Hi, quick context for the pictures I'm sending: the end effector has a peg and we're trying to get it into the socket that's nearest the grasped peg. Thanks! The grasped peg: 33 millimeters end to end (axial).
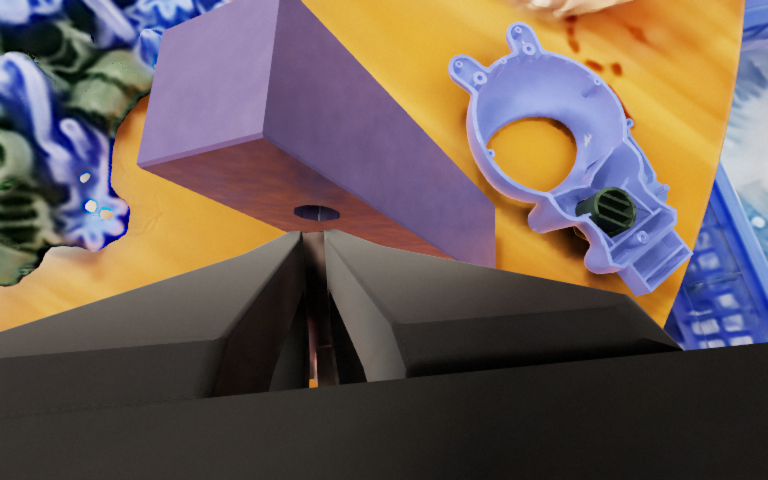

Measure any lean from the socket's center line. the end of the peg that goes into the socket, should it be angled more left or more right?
right

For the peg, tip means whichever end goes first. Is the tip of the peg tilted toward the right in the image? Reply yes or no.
no

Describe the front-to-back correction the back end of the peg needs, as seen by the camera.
Leaning toward the camera

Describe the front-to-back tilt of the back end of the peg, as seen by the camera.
Leaning away from the camera

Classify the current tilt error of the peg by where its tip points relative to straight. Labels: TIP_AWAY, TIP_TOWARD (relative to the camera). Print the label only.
TIP_TOWARD
